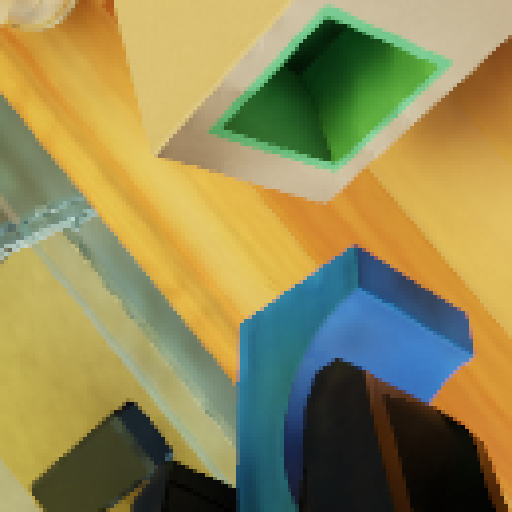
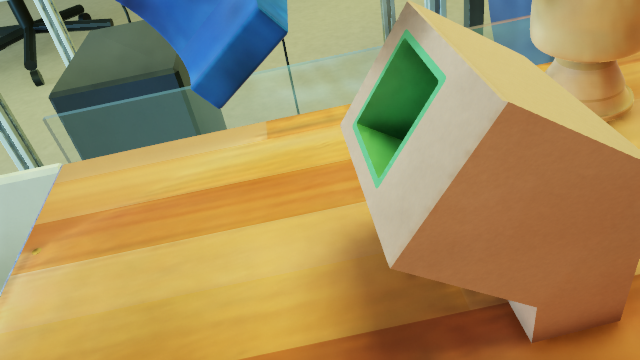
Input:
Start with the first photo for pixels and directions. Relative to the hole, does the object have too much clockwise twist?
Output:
Yes.
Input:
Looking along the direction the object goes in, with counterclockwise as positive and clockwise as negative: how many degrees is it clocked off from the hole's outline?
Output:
-4°
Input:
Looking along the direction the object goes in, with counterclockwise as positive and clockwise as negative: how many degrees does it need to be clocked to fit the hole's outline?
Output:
4°
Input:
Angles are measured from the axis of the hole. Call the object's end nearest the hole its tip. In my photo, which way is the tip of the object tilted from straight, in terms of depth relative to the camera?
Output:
Away from the camera
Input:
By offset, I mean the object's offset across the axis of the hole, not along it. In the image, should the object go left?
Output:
No
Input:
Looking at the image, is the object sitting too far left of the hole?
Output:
Yes
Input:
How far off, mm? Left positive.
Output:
10 mm
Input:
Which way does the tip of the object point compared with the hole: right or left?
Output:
Right
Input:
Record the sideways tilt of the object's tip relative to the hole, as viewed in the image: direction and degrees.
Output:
Right, 11°
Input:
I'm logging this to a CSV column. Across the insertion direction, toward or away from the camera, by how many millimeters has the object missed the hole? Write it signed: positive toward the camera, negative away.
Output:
-15
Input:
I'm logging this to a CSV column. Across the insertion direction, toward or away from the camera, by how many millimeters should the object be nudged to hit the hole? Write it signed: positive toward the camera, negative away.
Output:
15
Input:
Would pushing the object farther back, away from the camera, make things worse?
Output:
Yes
